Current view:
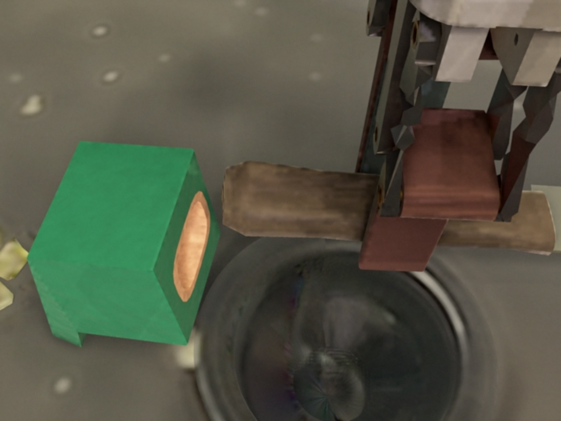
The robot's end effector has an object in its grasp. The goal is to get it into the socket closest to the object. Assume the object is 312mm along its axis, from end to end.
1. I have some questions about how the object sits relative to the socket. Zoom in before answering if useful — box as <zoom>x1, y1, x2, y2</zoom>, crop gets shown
<zoom>130, 70, 470, 410</zoom>
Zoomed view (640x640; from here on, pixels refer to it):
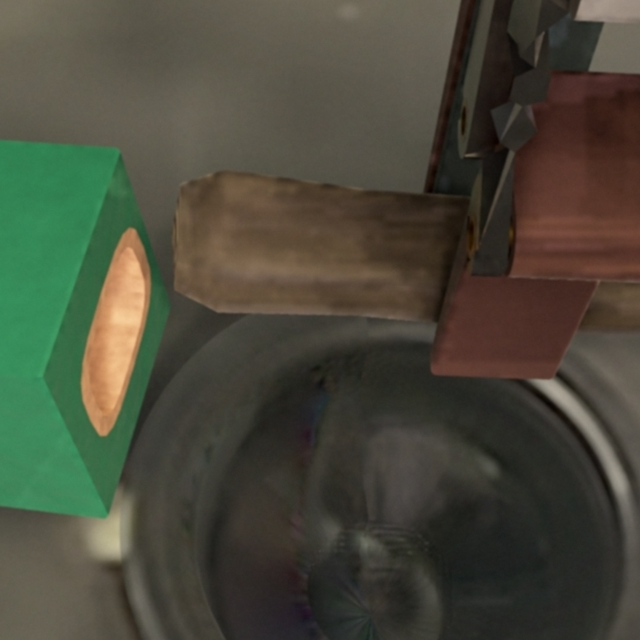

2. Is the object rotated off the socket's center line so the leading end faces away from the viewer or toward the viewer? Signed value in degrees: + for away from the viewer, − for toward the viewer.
-18

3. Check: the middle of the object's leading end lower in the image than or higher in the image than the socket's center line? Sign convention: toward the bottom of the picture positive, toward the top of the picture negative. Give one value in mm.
-17

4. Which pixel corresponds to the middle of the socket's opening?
(118, 330)

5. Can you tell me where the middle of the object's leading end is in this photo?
(171, 235)

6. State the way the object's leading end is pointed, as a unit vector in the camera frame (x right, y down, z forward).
[-0.99, -0.08, -0.09]

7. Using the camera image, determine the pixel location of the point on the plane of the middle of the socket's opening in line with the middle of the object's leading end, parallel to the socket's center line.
(127, 231)

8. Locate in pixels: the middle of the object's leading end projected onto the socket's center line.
(162, 335)

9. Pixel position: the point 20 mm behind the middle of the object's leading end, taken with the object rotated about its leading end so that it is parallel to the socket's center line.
(286, 244)

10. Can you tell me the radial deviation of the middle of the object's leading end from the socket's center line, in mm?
17 mm
